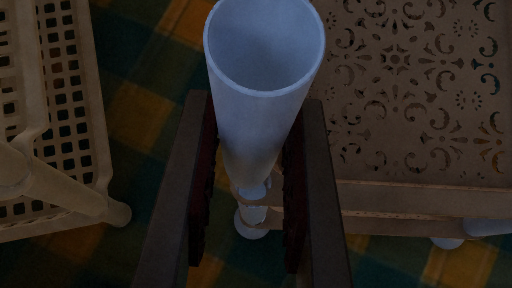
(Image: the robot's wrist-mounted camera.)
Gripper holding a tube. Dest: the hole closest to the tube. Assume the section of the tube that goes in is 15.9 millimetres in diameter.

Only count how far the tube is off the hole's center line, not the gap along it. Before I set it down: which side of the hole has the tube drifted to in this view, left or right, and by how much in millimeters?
Left, 2.6 millimeters
